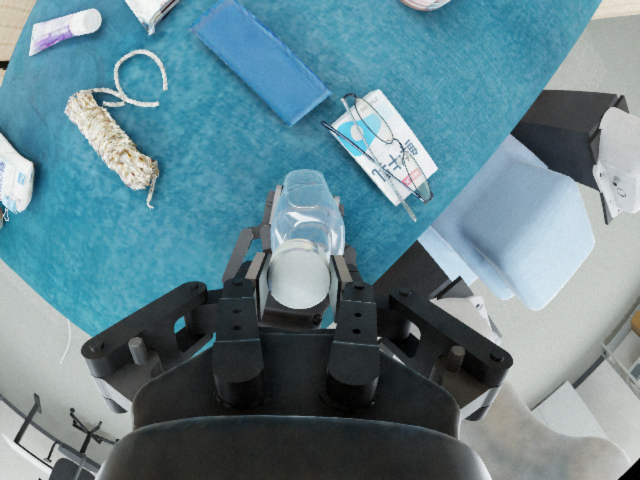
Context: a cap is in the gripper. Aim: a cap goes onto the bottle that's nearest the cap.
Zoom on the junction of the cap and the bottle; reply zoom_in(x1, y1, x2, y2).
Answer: zoom_in(250, 220, 350, 320)
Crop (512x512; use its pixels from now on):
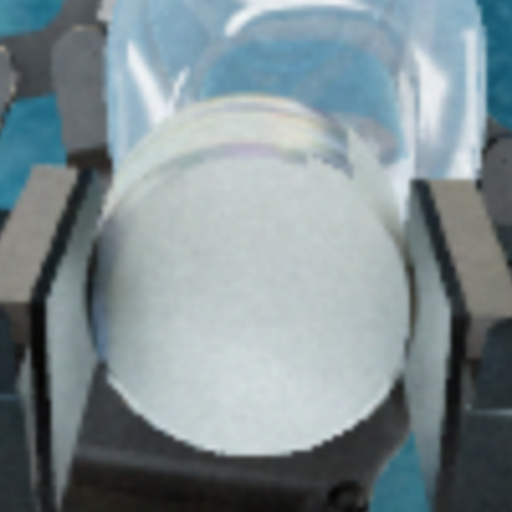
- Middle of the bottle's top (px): (302,218)
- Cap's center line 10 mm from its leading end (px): (252,279)
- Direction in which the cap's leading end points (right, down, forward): [-0.06, -0.30, 0.95]
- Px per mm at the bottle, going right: 9.0
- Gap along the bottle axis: 2.3 mm
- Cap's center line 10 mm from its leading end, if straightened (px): (252,289)
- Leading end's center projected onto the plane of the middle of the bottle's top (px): (252,231)
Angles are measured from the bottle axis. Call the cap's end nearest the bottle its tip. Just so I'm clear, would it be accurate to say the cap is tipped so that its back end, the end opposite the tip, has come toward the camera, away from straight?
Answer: Yes
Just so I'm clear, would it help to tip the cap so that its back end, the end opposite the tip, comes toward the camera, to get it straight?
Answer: No
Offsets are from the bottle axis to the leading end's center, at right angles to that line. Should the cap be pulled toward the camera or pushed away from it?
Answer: pulled
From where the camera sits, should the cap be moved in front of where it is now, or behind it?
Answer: in front
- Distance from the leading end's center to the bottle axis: 5.8 mm
